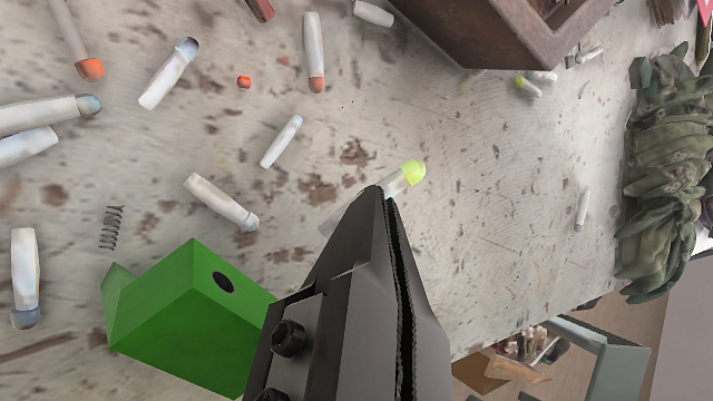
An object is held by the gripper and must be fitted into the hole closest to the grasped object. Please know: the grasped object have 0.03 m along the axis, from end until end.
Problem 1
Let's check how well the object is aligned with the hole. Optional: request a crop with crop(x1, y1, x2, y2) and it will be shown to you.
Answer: crop(170, 121, 450, 401)
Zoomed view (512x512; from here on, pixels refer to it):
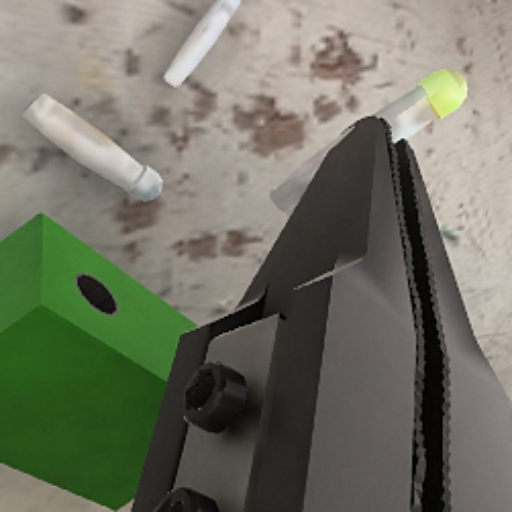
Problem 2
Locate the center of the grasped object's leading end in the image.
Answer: [277, 205]
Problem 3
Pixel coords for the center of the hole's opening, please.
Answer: [97, 294]
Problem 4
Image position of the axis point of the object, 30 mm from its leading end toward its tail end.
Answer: [462, 77]
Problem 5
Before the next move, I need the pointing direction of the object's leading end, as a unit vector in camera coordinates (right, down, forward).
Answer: [-0.82, 0.57, 0.10]
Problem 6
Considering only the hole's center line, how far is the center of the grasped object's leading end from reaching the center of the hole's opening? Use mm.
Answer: 27 mm
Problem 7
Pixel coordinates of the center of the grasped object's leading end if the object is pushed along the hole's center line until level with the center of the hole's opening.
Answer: [123, 315]
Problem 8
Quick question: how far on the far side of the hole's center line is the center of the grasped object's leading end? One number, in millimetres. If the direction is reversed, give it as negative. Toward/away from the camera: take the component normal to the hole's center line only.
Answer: +3
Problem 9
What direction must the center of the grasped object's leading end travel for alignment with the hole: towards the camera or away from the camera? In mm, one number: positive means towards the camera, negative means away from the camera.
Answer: +3
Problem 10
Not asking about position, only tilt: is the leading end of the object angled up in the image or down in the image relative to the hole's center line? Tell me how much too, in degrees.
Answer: Up, 0.9°
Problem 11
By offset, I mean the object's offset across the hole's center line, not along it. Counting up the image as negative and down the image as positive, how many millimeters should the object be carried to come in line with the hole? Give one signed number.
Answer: -4 mm
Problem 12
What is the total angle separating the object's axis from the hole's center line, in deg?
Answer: 1.2°
